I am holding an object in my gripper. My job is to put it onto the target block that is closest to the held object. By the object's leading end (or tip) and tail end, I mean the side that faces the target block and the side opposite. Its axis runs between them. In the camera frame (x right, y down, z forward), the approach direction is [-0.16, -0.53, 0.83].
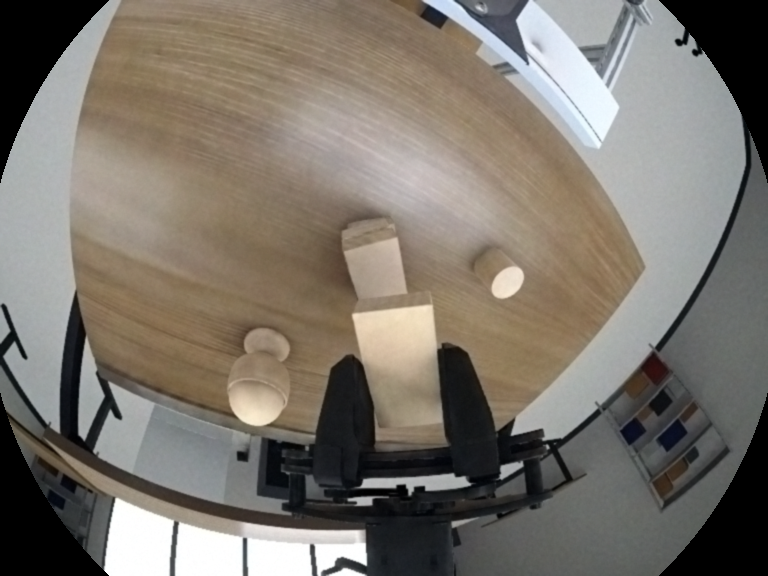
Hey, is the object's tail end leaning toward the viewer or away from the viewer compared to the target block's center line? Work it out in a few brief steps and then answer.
Leading end at (403, 357)
10 mm back along its center line: (402, 370)
If it were straight, that would be at (408, 374)
The difference has a component of 4.3 px toward the viewer
At about 1.44 px/mm, that's 4.3 / 1.44 = 3.0 mm
Its tail end leans asin(3.0 / 10) = 17° that way, so its leading end points away from the viewer
Answer: toward
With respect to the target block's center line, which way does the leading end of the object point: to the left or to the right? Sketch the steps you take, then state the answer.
Leading end at (403, 357)
10 mm back along its center line: (402, 370)
If it were straight, that would be at (408, 374)
The difference has a component of 4.3 px to the left
At about 2.38 px/mm, that's 4.3 / 2.38 = 1.8 mm
Its tail end leans asin(1.8 / 10) = 10° that way, so its leading end points to the right
Answer: right
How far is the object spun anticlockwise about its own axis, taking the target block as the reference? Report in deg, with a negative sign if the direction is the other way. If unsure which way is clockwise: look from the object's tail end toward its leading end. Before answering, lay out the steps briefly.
Across its leading end, its midline runs from (370, 360) to (436, 353)
Matched to the target block, that would run from (371, 361) to (436, 352)
So it's rolled about 2° clockwise
Answer: -2
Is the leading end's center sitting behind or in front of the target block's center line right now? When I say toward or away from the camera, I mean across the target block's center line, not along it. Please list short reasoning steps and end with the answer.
Leading end at (403, 357), target block at (381, 290)
Gap along the axis ≈ 48.9 mm
Pushed straight on, it lands at (385, 296)
Its miss has a component of 7.1 px away from the viewer
Scale that way ≈ 1.41 px/mm
Offset = 7.1 / 1.41 = 5.0 mm
Answer: behind
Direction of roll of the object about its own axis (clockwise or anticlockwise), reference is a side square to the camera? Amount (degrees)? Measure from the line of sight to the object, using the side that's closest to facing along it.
anticlockwise, 10°
